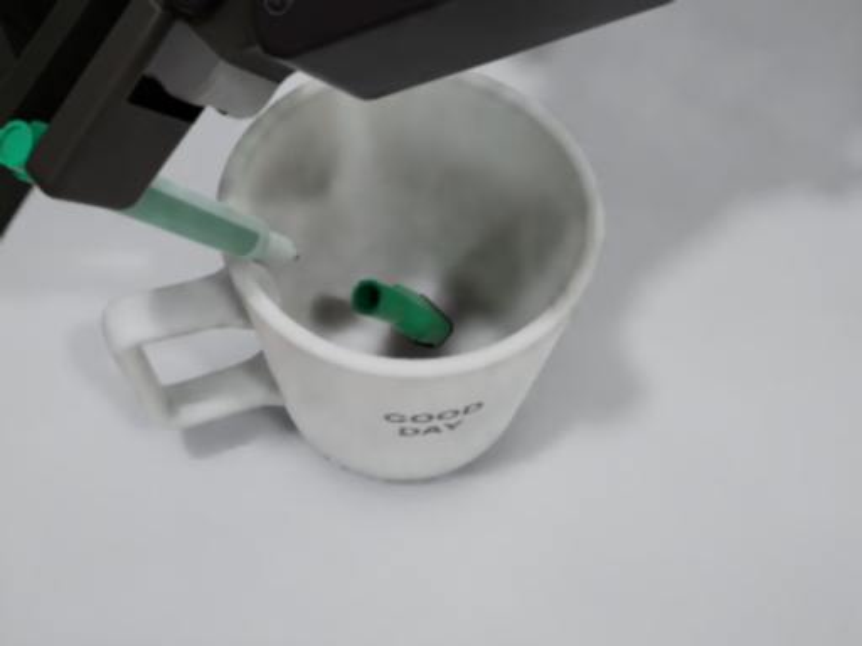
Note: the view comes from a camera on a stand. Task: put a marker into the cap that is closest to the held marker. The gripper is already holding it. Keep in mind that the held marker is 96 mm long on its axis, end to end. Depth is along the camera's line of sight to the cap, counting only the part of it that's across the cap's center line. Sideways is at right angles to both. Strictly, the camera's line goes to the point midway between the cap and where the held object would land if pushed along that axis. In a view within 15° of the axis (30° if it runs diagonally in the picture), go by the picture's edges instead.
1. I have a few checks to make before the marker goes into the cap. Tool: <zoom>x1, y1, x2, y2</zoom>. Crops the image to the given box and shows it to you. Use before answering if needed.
<zoom>180, 150, 420, 390</zoom>
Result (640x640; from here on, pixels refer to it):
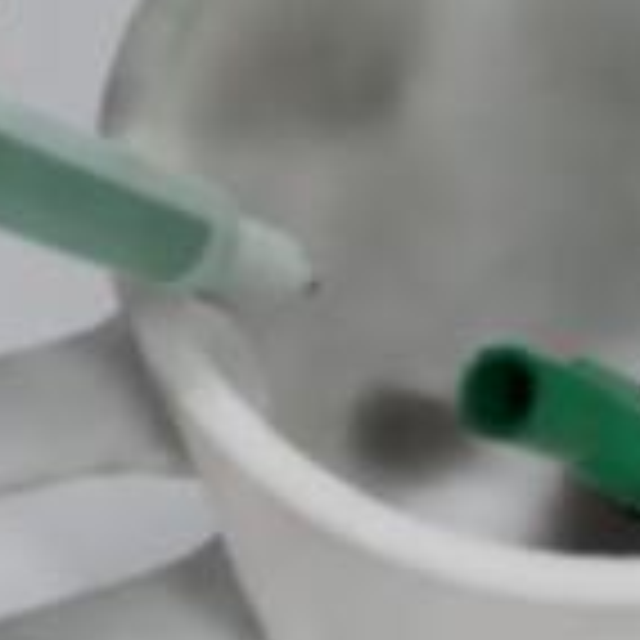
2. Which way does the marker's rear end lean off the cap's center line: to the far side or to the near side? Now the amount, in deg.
1° to the far side
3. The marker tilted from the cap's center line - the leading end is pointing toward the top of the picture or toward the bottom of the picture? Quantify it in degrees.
0°
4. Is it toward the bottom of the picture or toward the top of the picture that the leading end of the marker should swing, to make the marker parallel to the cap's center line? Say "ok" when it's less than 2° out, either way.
ok
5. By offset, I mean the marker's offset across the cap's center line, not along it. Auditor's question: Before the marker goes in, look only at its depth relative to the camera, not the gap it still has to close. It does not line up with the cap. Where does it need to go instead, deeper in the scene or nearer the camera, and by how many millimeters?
Nearer the camera, 5.3 mm
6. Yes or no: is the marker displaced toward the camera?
No
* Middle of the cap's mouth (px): (500, 391)
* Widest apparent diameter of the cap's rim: 69 px
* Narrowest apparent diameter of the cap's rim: 63 px
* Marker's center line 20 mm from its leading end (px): (200, 242)
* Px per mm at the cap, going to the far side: 8.7
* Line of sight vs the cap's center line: 26°
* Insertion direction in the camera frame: [0.35, 0.14, 0.92]
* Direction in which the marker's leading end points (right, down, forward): [0.37, 0.13, 0.92]
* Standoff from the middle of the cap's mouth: 34.3 mm
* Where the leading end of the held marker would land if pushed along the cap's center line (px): (468, 350)
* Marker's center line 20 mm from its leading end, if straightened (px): (202, 241)
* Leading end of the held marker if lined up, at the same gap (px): (348, 332)
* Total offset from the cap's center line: 6.0 mm
